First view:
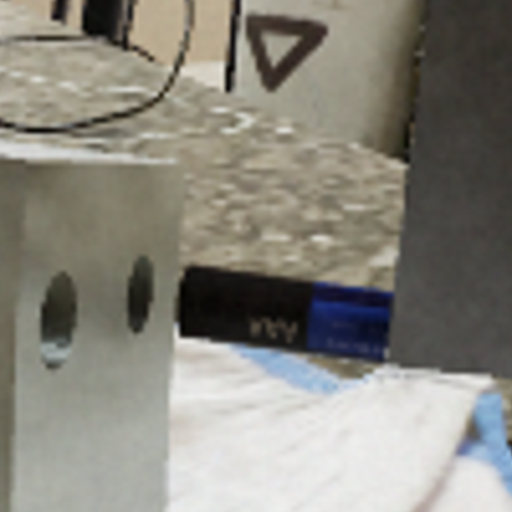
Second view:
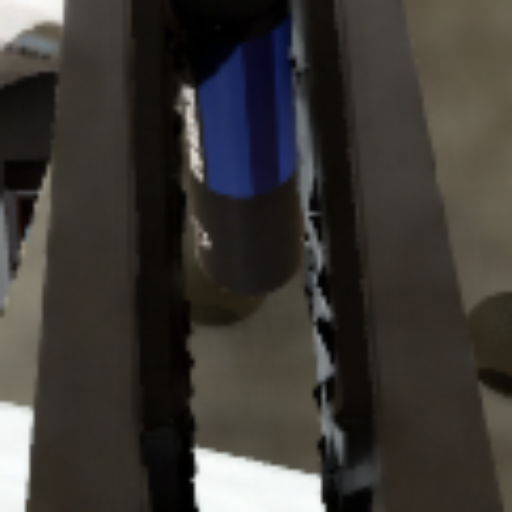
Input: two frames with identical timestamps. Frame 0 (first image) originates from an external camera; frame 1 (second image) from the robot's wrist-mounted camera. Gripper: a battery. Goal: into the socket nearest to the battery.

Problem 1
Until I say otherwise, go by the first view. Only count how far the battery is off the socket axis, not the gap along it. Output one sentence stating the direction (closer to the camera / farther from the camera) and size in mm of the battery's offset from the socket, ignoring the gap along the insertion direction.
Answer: The battery is 3.6 mm closer to the camera.

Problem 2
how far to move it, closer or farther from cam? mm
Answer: farther, 3.6 mm

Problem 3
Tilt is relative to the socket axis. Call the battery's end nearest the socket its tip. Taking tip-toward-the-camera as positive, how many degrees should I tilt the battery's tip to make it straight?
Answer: -7 degrees

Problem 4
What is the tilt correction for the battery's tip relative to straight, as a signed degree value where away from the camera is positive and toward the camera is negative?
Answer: +7°
